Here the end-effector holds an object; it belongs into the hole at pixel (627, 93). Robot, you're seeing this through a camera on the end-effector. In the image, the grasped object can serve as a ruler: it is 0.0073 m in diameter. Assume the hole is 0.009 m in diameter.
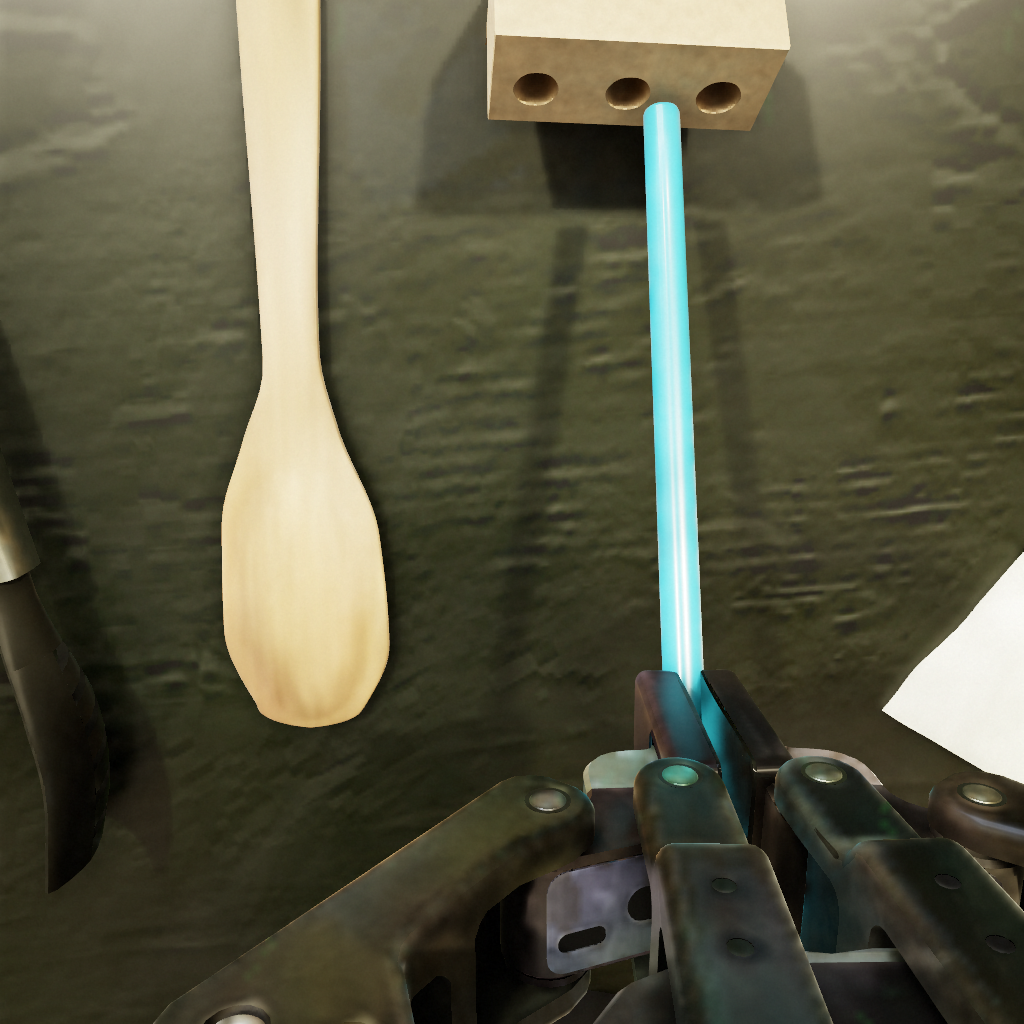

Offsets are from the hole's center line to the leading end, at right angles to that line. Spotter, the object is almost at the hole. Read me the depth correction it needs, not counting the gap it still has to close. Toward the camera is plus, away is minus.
+3.4 mm
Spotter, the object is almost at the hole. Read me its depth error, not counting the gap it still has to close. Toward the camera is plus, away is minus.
-3.4 mm
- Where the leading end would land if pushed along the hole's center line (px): (660, 101)
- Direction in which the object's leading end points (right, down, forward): [-0.01, -0.98, 0.18]
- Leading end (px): (661, 110)
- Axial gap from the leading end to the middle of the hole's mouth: 2.2 mm
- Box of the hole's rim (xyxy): [605, 77, 650, 109]
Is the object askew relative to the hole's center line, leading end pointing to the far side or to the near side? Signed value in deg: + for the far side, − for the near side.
-6
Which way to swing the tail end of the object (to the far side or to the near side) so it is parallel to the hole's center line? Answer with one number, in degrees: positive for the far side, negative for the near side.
-6
